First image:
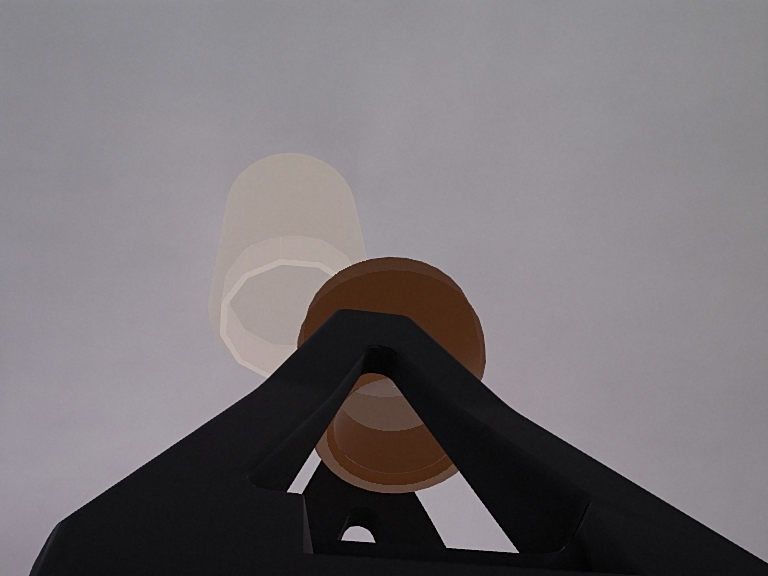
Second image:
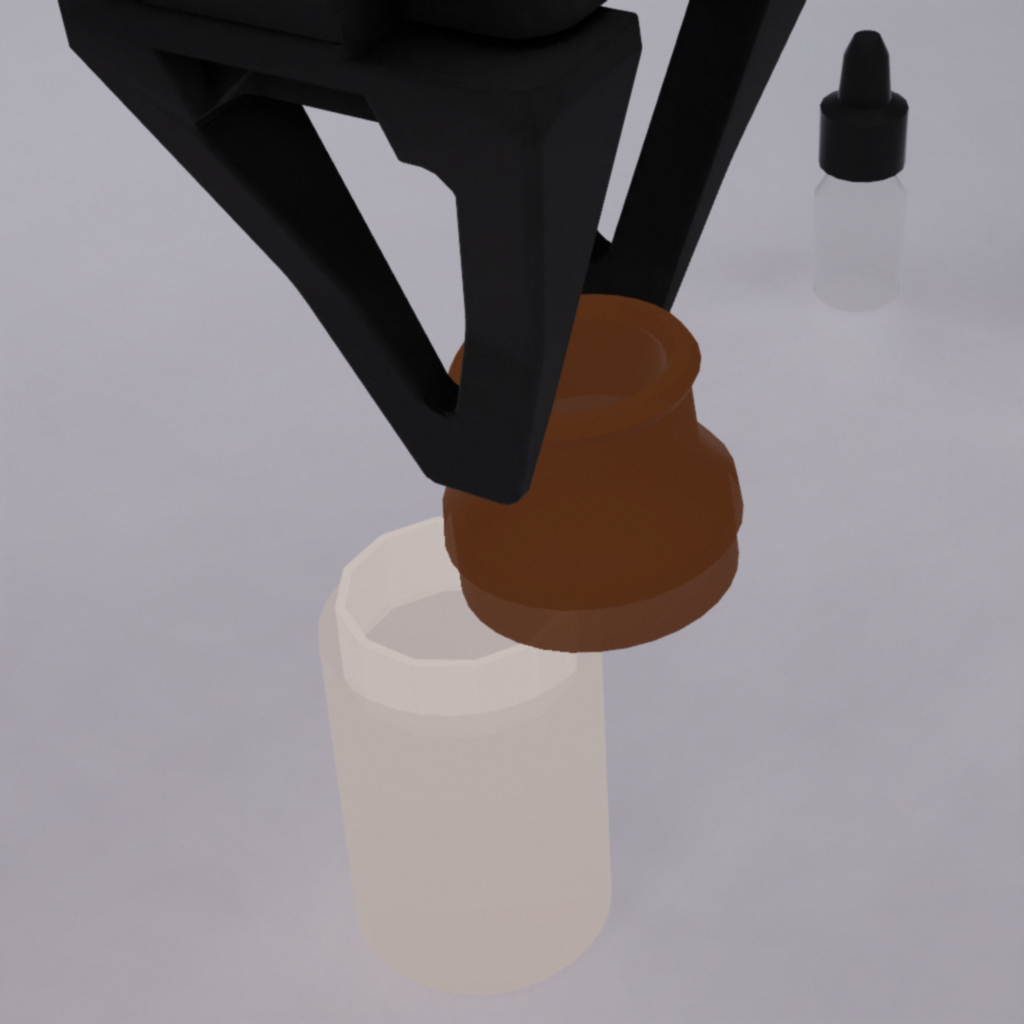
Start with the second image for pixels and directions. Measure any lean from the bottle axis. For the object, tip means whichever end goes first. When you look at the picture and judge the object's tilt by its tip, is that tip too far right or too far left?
The tip is too far right.
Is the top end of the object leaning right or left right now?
Left
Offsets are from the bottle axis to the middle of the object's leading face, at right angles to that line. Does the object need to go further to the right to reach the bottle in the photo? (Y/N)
N
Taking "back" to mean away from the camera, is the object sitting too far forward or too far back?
too far forward
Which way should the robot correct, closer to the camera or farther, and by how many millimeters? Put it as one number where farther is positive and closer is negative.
+8.0 mm
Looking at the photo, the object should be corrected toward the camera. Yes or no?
No
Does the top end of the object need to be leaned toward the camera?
Yes
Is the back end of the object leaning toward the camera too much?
No
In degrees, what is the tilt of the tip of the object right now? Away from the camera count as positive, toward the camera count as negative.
-2°
